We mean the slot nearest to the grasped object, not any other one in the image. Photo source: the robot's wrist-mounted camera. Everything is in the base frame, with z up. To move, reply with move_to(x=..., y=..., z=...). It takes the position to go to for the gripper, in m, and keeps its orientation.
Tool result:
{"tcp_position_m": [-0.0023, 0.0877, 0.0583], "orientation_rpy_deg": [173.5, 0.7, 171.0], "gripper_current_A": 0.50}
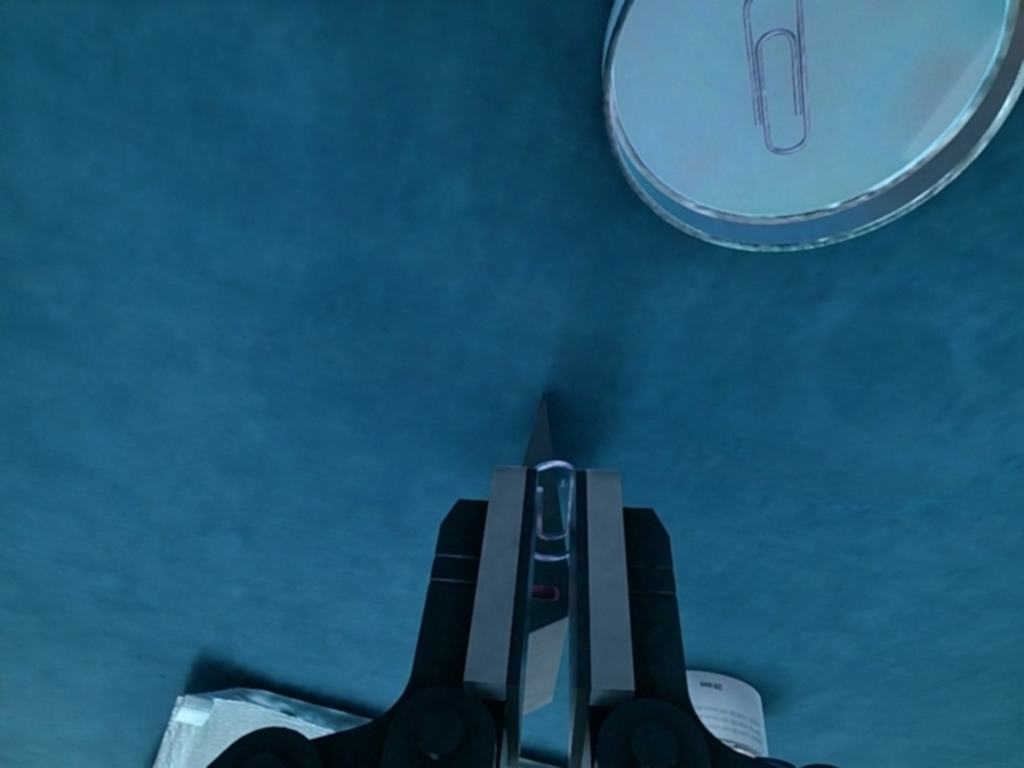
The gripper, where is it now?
[-0.0023, 0.0877, 0.0583]
